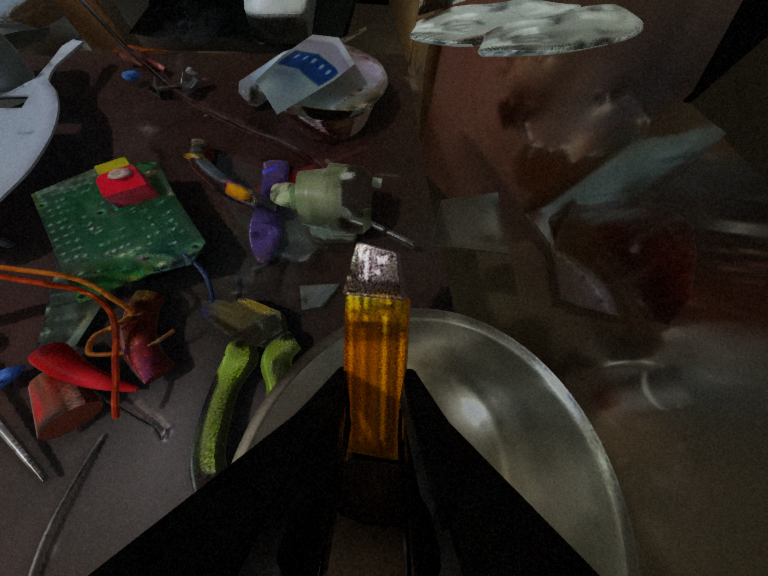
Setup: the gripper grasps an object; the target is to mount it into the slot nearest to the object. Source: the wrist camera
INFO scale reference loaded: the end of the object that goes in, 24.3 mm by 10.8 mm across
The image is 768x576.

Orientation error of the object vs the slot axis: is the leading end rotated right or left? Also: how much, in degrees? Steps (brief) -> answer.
Leading end at (371, 446)
50 mm back along its center line: (380, 329)
If it were straight, that would be at (380, 327)
The difference has a component of 0.6 px right
At about 2.54 px/mm, that's 0.6 / 2.54 = 0.2 mm
Its rear end leans asin(0.2 / 50) = 0° that way
=> 0 degrees
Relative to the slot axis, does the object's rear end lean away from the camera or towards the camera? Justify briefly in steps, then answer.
If it were straight, the object would be seen about 52° from end-on
It's seen about 49° from end-on
Its rear end leans 52 - 49 = 3° towards the camera, so its leading end points away from the camera
=> Towards
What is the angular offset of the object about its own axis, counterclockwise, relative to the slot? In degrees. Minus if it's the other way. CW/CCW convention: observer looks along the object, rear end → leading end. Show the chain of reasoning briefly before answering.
Across its leading end, its midline runs from (346, 440) to (398, 452)
Matched to the slot, that would run from (345, 443) to (398, 449)
So it's rolled about 8° clockwise
=> -8
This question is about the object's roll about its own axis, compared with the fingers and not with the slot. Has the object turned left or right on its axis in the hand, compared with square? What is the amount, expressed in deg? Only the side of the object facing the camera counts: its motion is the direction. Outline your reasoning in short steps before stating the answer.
Across its leading end, its midline runs from (346, 440) to (398, 452)
Square in the fingers, that would run from (344, 444) to (398, 448)
So it's rolled about 11° left
=> 11 degrees left
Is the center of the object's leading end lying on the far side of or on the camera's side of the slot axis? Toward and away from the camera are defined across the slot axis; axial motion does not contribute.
Camera's side
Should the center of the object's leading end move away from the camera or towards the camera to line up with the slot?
Away
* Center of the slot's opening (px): (381, 450)
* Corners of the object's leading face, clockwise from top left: (350, 431), (400, 443), (396, 464), (341, 450)
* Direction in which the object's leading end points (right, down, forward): [-0.08, 0.99, 0.11]
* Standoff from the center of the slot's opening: 4.7 mm
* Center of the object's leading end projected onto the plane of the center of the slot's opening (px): (371, 457)
